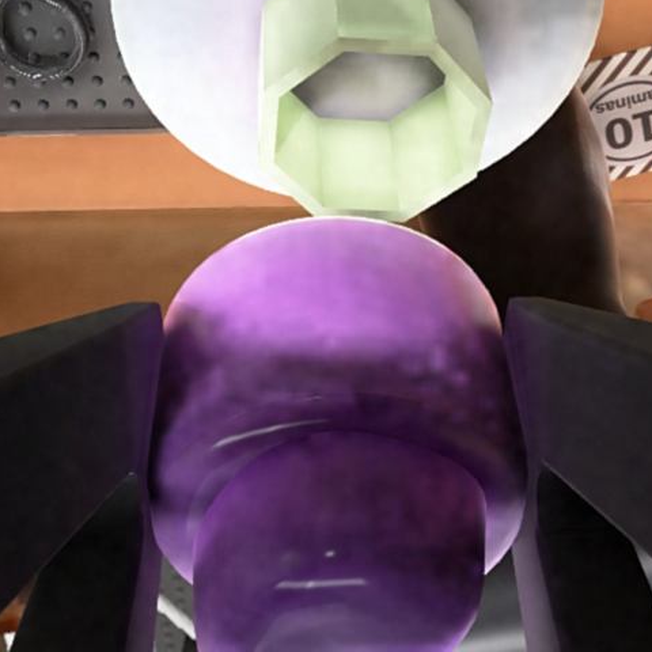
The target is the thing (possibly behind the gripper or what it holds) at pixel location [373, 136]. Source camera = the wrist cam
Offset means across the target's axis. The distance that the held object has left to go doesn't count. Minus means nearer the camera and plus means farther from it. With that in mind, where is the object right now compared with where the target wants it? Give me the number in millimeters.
+5.2 mm
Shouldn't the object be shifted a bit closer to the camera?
Yes
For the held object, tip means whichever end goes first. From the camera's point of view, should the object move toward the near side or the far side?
Toward the near side.
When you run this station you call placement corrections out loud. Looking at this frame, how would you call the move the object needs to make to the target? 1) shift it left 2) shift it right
2
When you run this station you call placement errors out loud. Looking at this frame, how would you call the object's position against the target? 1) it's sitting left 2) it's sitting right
1
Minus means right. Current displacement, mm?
5.0 mm
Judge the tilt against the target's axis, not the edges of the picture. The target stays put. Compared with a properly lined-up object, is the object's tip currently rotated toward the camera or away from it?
The tip is rotated 3° away from the camera.
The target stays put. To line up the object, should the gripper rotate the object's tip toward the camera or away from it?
Rotate the tip 3° toward the camera.
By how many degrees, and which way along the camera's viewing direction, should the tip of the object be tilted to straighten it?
3° toward the camera
